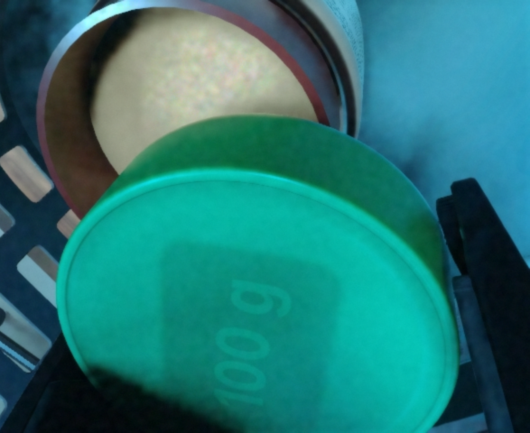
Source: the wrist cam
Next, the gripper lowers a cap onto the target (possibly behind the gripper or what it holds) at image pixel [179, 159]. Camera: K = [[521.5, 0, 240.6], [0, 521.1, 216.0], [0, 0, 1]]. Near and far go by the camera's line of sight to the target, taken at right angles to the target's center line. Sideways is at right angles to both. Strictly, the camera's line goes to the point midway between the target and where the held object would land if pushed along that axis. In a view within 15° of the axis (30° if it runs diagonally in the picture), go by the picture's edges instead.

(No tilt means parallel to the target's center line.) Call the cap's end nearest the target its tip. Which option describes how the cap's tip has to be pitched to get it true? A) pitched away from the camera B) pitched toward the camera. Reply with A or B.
B

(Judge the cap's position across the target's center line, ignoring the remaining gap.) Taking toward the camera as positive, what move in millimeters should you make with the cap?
12.1 mm

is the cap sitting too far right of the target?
yes

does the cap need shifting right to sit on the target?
no
